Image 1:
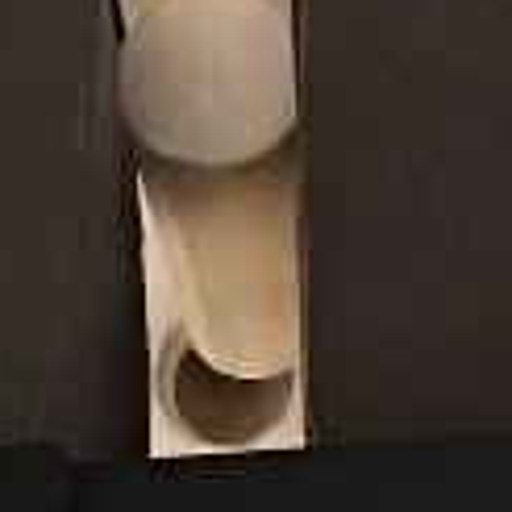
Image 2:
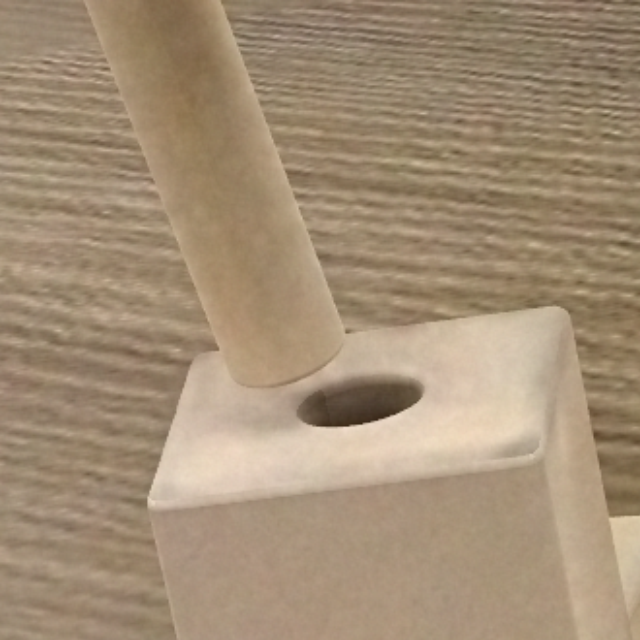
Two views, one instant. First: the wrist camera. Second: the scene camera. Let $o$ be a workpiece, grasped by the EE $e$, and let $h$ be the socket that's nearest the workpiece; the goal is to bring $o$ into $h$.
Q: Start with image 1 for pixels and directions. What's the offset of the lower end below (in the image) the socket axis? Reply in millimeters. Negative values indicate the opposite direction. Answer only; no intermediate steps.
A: -4.2
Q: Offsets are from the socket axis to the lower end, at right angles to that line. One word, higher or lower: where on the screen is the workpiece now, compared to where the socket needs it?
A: higher
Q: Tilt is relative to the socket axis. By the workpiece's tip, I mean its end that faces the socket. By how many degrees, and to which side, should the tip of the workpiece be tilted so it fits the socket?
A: 2° to the left
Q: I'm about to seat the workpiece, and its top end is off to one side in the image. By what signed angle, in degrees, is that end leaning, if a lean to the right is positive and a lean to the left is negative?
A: -2°
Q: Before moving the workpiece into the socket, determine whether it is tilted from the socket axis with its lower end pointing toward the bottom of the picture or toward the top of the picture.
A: down
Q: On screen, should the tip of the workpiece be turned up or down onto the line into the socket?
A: up
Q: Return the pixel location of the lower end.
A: (253, 314)
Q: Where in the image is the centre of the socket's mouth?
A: (225, 378)
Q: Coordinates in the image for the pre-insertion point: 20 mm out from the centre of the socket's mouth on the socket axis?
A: (215, 364)
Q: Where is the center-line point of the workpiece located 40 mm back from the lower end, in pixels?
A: (220, 125)
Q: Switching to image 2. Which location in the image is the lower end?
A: (288, 357)
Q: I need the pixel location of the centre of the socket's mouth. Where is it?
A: (359, 398)
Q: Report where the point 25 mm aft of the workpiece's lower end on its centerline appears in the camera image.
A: (180, 74)
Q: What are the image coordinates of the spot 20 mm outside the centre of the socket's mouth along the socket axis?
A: (307, 154)
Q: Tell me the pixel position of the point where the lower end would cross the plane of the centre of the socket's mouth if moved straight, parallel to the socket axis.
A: (300, 412)
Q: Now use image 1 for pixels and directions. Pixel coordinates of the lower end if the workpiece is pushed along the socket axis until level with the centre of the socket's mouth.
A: (254, 318)
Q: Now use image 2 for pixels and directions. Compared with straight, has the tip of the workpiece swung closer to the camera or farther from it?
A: farther
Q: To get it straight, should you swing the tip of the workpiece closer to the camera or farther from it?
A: closer
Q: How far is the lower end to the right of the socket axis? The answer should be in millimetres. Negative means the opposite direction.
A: -4.6
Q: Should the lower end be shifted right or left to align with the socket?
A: right
